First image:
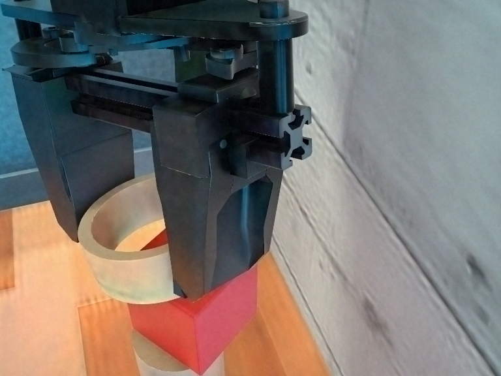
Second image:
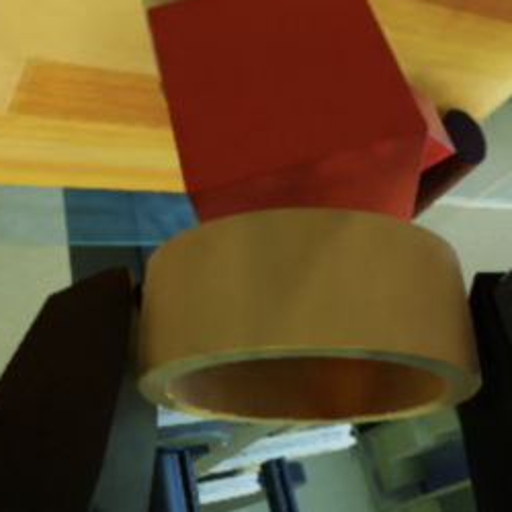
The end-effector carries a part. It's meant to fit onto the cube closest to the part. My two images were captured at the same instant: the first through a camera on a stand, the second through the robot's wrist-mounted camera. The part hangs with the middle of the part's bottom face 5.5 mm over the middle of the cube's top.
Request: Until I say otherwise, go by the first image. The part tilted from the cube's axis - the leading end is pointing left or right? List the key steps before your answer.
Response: Leading end at (166,252)
10 mm back along its center line: (156,224)
If it were straight, that would be at (162,227)
The difference has a component of 5.6 px left
At about 3.7 px/mm, that's 5.6 / 3.7 = 1.5 mm
Its back end leans asin(1.5 / 10) = 9° that way, so its leading end points right
So: Right
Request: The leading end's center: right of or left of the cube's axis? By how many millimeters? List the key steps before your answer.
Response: Leading end at (166,252), cube at (189,259)
Gap along the axis ≈ 5.5 mm
Pushed straight on, it lands at (168,264)
Its miss has a component of 21.8 px left
Scale that way ≈ 3.46 px/mm
Offset = 21.8 / 3.46 = 6.3 mm
So: 6.3 mm left
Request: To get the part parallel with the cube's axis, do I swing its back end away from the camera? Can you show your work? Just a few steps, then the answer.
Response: If it were straight, the part would be seen about 42° from end-on
It's seen about 53° from end-on
Its back end leans 53 - 42 = 11° away from the camera, so its leading end points toward the camera
So: No
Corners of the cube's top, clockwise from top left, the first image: (117,267), (184,209), (259,251), (194,319)
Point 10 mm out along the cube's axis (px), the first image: (186,236)
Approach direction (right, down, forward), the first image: [0.00, 0.73, 0.68]
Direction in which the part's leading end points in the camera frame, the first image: [0.19, 0.82, 0.54]
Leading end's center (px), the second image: (300,275)
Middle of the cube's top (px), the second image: (313,215)
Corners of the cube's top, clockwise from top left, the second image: (184,195), (433,126), (411,230), (221,283)
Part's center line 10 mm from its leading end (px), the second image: (303,352)
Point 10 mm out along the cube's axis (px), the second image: (337,286)
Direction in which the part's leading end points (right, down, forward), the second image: [0.01, -0.82, 0.58]
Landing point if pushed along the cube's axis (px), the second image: (288,237)
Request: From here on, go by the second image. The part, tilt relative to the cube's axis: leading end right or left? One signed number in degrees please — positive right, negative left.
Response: 14
